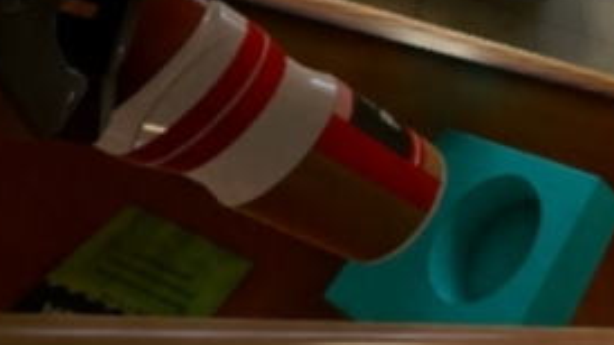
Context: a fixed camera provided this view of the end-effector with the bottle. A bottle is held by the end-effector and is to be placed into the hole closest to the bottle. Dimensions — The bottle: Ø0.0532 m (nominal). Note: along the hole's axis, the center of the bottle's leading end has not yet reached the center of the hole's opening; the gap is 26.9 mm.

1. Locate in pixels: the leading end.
(398, 202)
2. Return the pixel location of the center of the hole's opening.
(484, 234)
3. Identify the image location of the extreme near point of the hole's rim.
(524, 261)
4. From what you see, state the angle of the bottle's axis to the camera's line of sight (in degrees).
54 degrees
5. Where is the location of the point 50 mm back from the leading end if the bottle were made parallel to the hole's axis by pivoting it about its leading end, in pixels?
(307, 142)
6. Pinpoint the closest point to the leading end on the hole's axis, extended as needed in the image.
(445, 206)
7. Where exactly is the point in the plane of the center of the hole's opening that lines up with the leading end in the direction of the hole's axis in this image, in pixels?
(438, 229)
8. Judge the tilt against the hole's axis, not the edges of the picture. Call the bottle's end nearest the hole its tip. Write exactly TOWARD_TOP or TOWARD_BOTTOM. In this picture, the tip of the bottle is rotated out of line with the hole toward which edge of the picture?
TOWARD_TOP
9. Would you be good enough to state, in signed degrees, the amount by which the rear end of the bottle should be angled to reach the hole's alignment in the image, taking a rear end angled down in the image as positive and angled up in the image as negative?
-3°
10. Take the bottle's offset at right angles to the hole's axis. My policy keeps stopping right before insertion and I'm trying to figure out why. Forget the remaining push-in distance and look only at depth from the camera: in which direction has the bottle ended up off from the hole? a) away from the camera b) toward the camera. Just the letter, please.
a
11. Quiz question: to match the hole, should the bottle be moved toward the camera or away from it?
Toward it
